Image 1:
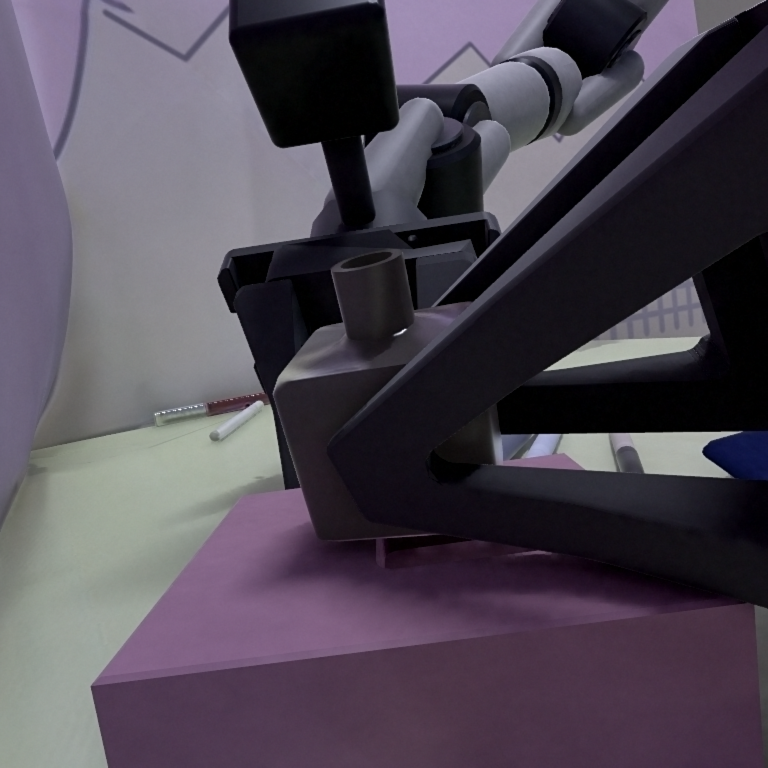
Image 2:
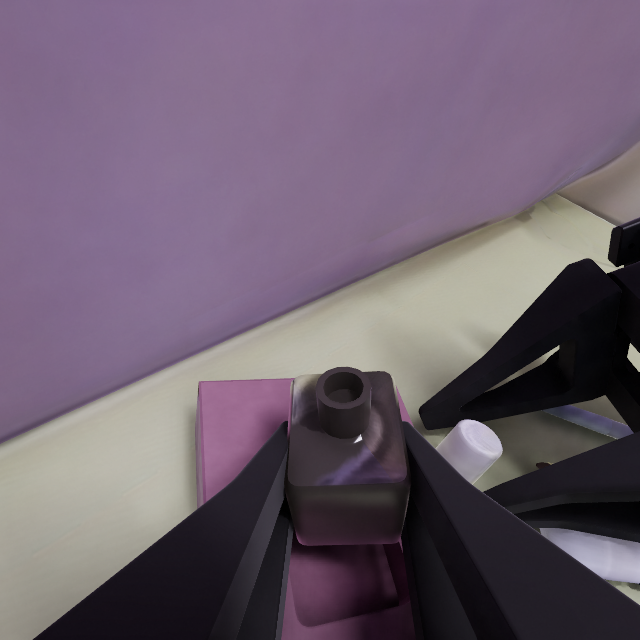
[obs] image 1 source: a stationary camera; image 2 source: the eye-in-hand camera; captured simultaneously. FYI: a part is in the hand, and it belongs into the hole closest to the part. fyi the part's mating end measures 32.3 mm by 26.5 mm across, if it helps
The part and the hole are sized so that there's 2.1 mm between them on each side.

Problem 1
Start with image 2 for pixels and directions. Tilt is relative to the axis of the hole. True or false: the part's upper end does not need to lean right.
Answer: false
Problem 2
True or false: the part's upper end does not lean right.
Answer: true
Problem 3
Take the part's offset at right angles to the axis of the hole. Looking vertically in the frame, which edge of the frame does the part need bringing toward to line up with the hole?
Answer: The bottom edge
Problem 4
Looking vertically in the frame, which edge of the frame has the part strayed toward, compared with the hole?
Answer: The top edge
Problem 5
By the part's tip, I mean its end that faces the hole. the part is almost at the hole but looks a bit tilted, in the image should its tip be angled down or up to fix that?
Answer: its tip should be angled up.
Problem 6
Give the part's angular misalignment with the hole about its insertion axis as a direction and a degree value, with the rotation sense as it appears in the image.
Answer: clockwise 13.5 deg
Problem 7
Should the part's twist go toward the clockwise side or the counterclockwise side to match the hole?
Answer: counterclockwise
